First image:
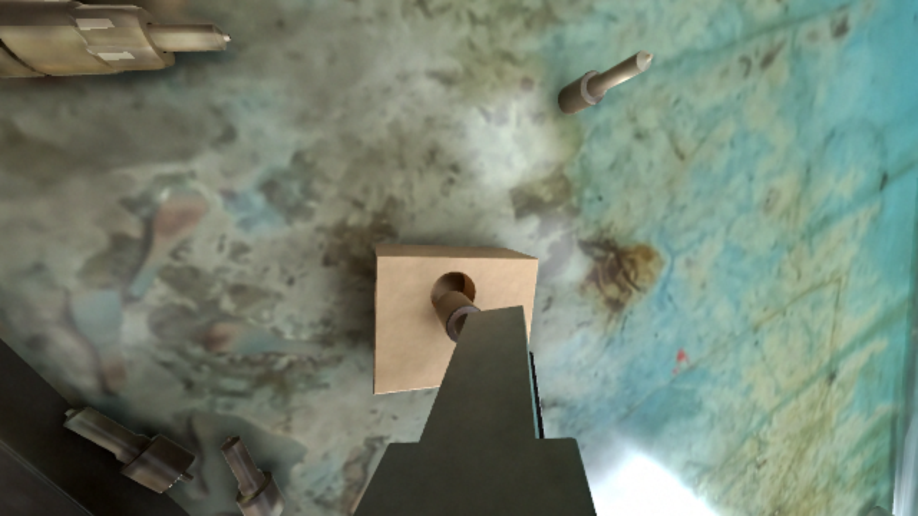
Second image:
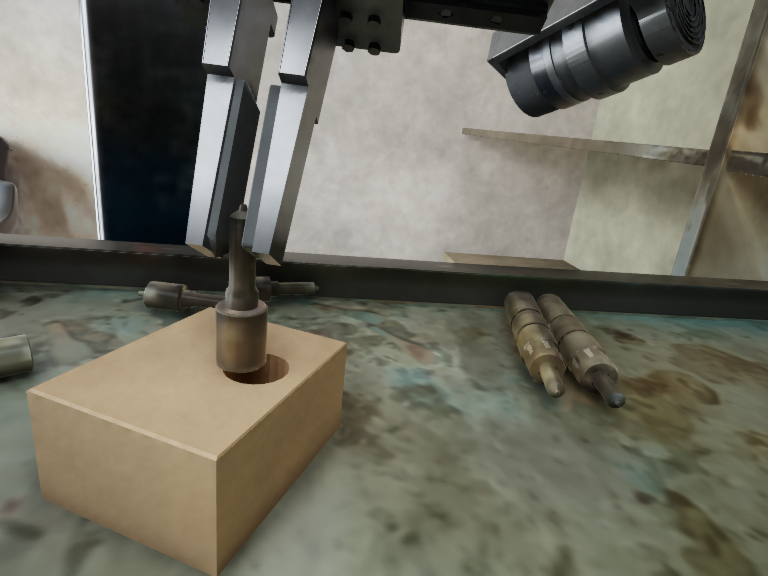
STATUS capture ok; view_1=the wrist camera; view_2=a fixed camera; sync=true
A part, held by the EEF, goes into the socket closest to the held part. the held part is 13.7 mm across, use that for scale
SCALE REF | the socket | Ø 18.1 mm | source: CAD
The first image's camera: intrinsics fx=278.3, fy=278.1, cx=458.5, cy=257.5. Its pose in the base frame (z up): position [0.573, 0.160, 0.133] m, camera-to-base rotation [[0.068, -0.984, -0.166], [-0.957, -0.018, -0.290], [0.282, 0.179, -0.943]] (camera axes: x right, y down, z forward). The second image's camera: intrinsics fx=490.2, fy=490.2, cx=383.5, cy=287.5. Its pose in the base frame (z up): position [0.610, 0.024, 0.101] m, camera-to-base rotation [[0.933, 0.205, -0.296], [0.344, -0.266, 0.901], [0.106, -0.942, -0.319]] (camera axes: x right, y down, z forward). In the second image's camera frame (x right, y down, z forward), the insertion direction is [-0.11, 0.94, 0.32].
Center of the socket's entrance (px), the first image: [453, 294]
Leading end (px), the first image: [452, 307]
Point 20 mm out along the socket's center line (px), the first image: [470, 313]
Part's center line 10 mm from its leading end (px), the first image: [459, 317]
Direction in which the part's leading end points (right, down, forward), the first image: [-0.29, -0.17, 0.94]
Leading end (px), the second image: [241, 361]
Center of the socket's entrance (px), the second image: [256, 367]
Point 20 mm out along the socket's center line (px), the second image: [258, 301]
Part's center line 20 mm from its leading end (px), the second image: [242, 296]
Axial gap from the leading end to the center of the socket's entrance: 0.03 cm
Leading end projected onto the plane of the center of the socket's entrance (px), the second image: [241, 362]
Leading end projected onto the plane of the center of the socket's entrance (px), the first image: [452, 307]
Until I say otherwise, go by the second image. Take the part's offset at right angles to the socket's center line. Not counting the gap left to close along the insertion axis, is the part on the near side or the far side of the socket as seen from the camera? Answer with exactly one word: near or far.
far
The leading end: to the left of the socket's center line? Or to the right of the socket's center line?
Left
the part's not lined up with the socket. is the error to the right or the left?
to the left
